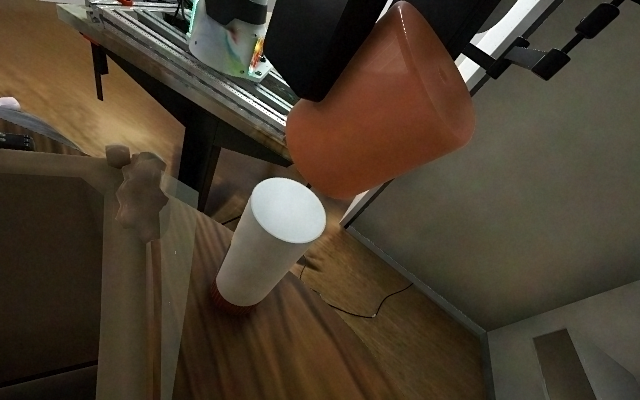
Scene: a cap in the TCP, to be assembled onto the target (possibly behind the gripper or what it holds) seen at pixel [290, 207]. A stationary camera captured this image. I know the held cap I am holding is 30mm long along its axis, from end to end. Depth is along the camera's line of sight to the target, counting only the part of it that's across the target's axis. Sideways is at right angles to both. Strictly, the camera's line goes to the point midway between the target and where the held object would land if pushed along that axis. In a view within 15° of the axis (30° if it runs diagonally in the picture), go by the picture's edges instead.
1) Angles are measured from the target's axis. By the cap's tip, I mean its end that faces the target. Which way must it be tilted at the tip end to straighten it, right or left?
right
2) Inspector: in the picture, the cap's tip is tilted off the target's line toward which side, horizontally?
Left
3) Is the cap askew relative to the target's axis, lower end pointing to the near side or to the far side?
Far side
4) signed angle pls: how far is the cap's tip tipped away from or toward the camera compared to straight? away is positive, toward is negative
+11°
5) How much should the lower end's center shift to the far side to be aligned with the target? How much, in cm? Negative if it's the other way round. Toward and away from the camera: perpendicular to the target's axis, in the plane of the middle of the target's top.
0.02
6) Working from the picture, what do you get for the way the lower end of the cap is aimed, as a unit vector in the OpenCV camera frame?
[-0.63, 0.28, 0.72]
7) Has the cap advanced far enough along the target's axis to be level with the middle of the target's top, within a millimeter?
No
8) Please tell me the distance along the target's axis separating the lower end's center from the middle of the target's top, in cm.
2.67
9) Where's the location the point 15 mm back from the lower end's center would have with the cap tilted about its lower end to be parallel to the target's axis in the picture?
[362, 98]
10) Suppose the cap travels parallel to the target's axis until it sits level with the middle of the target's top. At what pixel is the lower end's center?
[291, 208]
